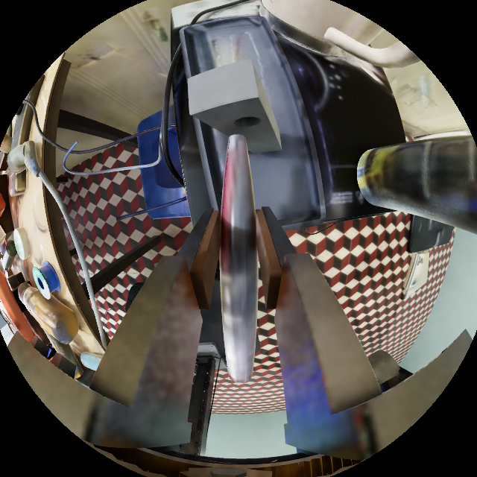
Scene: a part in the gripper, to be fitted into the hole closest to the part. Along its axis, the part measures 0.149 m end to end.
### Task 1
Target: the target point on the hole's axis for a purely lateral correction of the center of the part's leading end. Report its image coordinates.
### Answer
x=248, y=131
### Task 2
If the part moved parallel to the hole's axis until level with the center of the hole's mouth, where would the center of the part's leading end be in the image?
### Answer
x=235, y=128
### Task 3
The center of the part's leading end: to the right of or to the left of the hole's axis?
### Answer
Left
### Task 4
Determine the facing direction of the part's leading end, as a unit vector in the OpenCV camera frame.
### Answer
[-0.01, -0.98, -0.19]
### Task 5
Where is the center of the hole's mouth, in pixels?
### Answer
x=247, y=122
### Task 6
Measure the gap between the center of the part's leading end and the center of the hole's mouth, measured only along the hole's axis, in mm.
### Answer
4.9 mm
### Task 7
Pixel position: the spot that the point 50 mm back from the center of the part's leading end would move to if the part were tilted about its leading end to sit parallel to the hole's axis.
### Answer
x=248, y=239
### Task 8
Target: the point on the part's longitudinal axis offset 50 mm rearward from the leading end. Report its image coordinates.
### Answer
x=238, y=242
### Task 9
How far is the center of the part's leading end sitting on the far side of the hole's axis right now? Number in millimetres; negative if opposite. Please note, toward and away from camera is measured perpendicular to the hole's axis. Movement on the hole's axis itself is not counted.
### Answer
+6.8
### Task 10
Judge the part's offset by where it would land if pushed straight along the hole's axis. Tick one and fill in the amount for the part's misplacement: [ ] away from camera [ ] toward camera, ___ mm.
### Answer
Away from camera, 6.8 mm
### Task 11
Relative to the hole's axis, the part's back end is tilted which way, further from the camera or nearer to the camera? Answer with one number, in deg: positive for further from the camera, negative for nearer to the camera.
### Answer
-5
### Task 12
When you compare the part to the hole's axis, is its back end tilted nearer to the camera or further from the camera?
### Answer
Nearer
